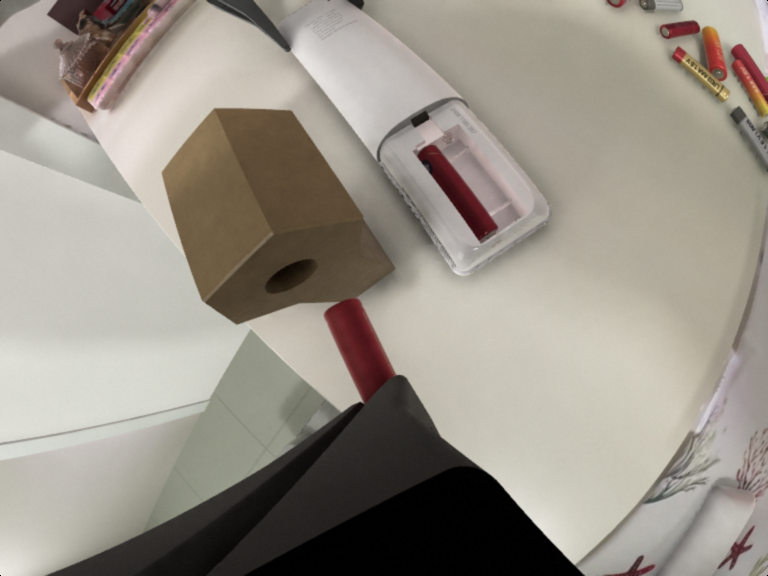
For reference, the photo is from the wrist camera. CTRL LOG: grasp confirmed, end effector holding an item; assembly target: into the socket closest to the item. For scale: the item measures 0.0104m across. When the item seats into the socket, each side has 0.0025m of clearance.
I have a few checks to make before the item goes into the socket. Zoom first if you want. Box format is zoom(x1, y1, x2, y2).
zoom(190, 210, 420, 440)
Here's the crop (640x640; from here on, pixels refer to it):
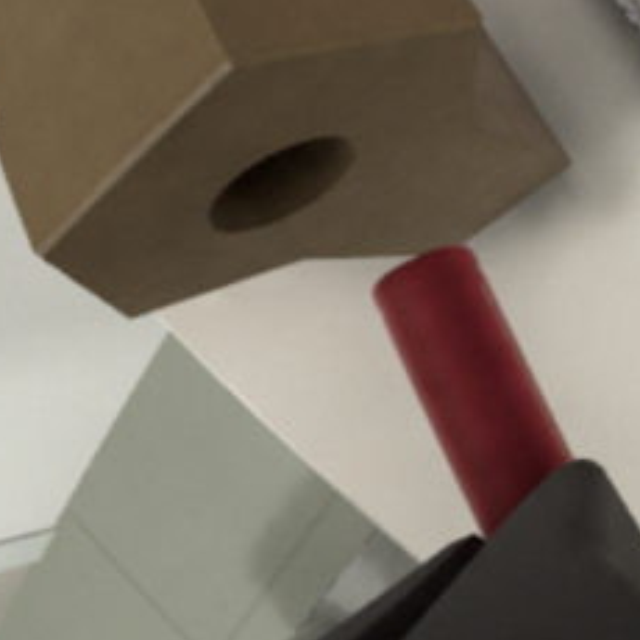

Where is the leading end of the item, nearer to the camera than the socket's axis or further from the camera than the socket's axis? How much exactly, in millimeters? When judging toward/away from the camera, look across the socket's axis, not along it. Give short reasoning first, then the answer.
Leading end at [419, 265], socket at [283, 186]
Gap along the axis ≈ 12.5 mm
Pushed straight in, it lands at [354, 153]
Its miss has a component of 5.8 px further from the camera
Scale that way ≈ 3.95 px/mm
Offset = 5.8 / 3.95 = 1.5 mm
=> 1.5 mm further

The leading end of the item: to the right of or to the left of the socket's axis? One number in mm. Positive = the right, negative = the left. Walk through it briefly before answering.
Leading end at [419, 265], socket at [283, 186]
Gap along the axis ≈ 12.5 mm
Pushed straight in, it lands at [354, 153]
Its miss has a component of 78.4 px to the right
Scale that way ≈ 10.7 px/mm
Offset = 78.4 / 10.7 = 7.3 mm
=> 7.3

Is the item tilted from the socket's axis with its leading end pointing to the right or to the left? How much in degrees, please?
6 deg right
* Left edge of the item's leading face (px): [367, 288]
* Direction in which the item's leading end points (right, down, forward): [-0.43, -0.87, 0.22]
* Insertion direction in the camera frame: [-0.52, -0.83, 0.21]
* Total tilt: 6 deg
